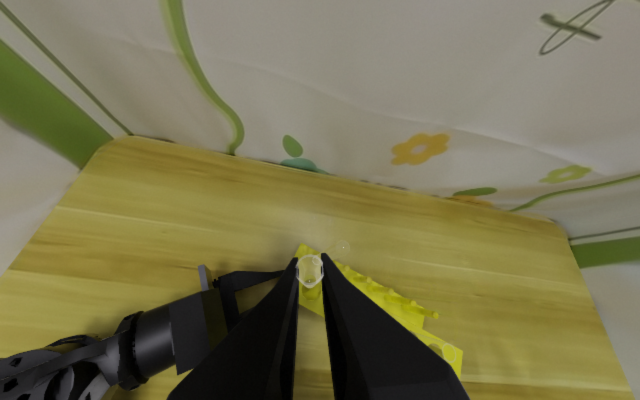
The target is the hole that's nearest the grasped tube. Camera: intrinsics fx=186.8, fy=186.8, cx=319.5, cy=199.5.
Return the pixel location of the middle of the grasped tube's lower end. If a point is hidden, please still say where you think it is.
(309, 281)

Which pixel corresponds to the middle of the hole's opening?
(311, 289)

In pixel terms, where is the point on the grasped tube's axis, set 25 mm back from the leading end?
(309, 280)

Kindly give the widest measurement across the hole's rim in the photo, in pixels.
22

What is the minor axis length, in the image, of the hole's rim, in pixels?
19

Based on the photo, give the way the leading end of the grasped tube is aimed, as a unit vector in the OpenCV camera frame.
[-0.05, 0.44, 0.90]

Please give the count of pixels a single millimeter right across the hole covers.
0.9

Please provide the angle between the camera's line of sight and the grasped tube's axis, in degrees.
2

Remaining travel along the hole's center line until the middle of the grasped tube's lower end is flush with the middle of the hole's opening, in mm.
Unclear from nearly end-on: probably 0 to 19 mm. A side view would settle it.

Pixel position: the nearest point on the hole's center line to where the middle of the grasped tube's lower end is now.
(312, 289)

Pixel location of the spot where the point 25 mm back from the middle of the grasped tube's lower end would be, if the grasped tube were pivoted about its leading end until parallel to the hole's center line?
(313, 281)

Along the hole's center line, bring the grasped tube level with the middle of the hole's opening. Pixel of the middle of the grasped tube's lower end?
(309, 281)

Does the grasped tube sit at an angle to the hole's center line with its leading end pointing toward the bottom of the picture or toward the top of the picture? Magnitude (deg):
3° down

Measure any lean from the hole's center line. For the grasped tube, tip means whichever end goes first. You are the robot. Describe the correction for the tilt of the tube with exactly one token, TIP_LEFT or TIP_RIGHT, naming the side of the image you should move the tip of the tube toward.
TIP_LEFT

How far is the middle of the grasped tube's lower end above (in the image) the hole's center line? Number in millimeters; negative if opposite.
+9

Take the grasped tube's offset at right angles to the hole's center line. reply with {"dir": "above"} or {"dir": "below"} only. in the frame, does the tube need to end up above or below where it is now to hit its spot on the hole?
{"dir": "below"}
